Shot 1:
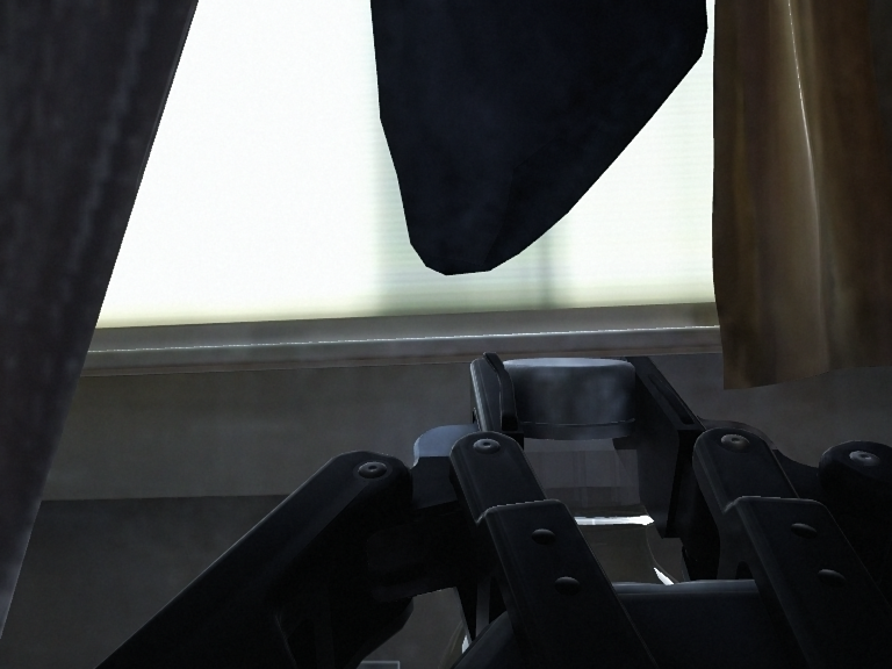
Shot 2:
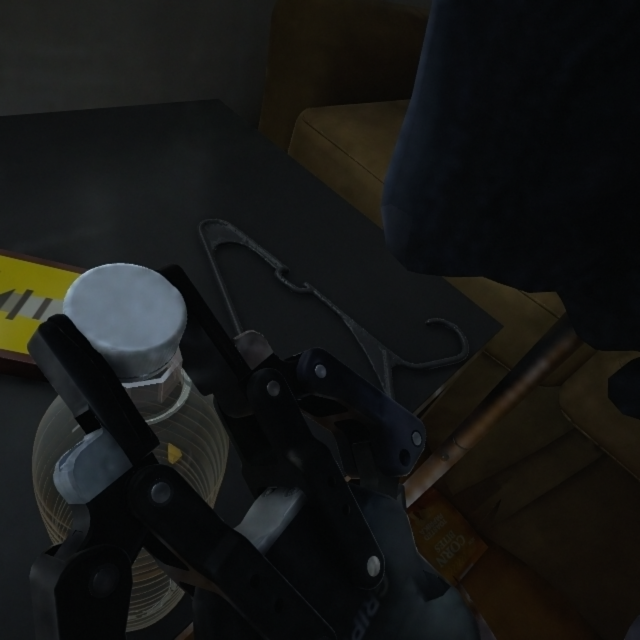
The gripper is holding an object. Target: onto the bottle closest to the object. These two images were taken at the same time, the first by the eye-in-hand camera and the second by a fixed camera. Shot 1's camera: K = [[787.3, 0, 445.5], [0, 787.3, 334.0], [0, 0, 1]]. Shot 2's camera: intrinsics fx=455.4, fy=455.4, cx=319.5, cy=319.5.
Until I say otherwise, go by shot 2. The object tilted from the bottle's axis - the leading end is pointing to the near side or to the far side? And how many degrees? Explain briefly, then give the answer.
Leading end at [123, 335]
10 mm back along its center line: [127, 314]
If it were straight, that would be at [122, 310]
The difference has a component of 4.1 px to the near side
At about 2.9 px/mm, that's 4.1 / 2.9 = 1.4 mm
Its upper end leans asin(1.4 / 10) = 8° that way, so its leading end points to the far side
=> far side, 8°
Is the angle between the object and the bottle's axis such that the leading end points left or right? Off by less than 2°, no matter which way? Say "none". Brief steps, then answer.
Leading end at [123, 335]
10 mm back along its center line: [127, 314]
If it were straight, that would be at [122, 310]
The difference has a component of 5.1 px right
At about 4.31 px/mm, that's 5.1 / 4.31 = 1.2 mm
Its upper end leans asin(1.2 / 10) = 7° that way, so its leading end points left
=> left
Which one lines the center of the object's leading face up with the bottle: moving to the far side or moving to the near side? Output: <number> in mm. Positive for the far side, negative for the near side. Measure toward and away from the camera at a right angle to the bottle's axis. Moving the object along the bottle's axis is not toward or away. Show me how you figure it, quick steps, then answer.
Shot 2: leading end at [123, 335], bottle at [139, 352]
Shot 1: leading end at [565, 429], bottle at [578, 450]
Let g be the gap along the axis, d the offset away from shot 2's camera, and s the offset to the right in shot 2
s ≈ -4.0 mm
In shot 2 it looks 4.7 mm out along the axis: 0.62 g + 0.79 d + 0.02 s = 4.7
In shot 1 it looks 4.5 mm out along the axis: 1.0 g = 4.5
Solving: g = 4.5 mm, d = 2.5 mm
=> -2.5
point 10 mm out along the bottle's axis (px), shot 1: [576, 401]
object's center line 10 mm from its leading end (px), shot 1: [565, 381]
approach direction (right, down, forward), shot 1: [0.02, 0.99, -0.15]
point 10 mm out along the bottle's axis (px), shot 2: [139, 329]
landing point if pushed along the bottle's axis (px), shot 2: [123, 346]
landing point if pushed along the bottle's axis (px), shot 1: [566, 451]
